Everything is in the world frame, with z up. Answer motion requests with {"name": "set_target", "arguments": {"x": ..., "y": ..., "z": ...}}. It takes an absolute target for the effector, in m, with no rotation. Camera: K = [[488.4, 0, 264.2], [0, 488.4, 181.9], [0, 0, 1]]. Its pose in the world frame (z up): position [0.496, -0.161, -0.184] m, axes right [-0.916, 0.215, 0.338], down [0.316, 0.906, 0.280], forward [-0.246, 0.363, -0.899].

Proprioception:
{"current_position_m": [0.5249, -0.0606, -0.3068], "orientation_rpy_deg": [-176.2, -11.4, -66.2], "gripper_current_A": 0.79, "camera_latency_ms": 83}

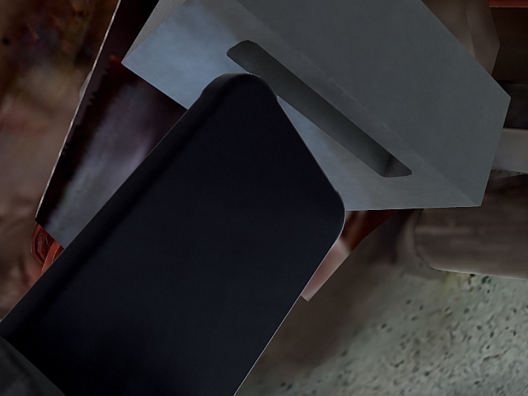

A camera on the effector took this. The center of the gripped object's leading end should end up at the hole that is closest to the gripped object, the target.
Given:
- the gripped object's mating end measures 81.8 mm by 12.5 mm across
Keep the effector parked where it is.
{"name": "set_target", "arguments": {"x": 0.5249, "y": -0.0606, "z": -0.3068}}

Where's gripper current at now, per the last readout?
0.79 A

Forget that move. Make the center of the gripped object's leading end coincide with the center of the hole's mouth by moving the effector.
{"name": "set_target", "arguments": {"x": 0.5115, "y": -0.0661, "z": -0.3108}}
